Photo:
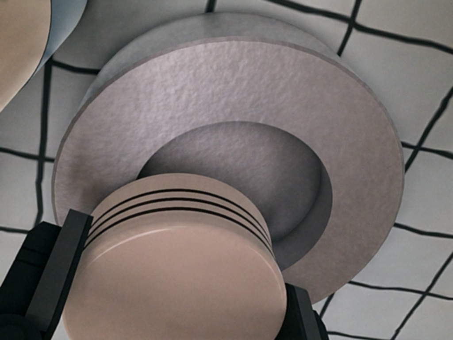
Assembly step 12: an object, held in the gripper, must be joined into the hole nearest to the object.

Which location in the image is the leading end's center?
[177, 255]

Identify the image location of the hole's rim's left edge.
[130, 218]

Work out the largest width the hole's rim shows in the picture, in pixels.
204 px

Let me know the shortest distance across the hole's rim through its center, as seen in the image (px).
162 px

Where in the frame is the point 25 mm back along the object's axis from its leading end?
[177, 312]

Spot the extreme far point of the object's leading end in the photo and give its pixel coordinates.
[183, 322]

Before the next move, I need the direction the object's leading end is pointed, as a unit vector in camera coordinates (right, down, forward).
[-0.09, -0.47, 0.88]

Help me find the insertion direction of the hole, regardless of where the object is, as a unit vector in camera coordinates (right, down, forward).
[-0.08, -0.53, 0.85]

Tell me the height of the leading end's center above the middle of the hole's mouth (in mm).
5.4 mm

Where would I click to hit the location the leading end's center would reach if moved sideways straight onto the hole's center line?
[233, 223]

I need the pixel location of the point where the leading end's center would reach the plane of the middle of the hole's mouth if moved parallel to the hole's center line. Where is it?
[177, 244]

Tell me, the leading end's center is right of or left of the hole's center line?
Left

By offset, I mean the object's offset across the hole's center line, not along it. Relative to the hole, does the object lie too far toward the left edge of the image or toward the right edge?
It lies too far toward the left edge.

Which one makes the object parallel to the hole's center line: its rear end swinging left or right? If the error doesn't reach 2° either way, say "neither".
neither

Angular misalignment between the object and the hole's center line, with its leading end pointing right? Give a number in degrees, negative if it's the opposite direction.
-1

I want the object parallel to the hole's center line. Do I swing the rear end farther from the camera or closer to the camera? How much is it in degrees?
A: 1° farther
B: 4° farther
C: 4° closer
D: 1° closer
B

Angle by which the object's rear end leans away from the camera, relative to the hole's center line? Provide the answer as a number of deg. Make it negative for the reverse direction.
-4

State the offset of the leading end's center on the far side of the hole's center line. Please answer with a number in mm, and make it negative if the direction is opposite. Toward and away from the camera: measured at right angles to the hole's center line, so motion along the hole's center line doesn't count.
+12.5

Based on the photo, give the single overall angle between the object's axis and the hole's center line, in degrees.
4°
